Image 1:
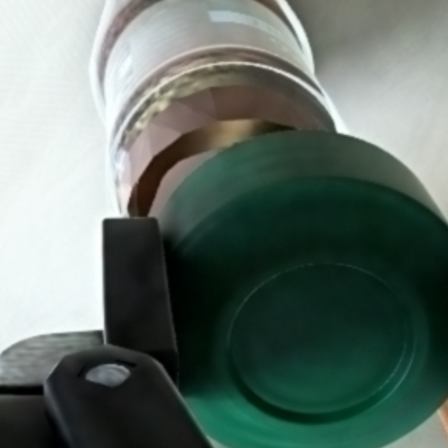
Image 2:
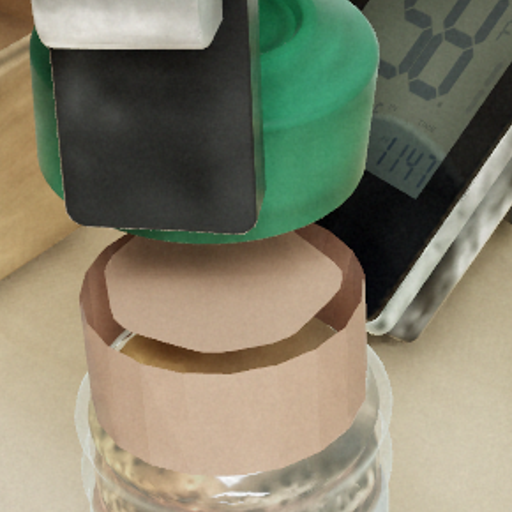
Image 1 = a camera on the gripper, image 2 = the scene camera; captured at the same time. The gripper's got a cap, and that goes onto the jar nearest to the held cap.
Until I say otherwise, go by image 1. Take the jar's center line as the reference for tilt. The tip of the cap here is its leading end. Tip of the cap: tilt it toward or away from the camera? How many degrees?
Away, 5°
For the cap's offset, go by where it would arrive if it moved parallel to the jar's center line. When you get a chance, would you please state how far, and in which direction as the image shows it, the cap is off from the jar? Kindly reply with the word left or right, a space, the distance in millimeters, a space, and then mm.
right 6 mm
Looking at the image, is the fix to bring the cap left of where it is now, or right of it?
The fix is to bring it left.
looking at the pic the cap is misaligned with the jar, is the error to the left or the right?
to the right
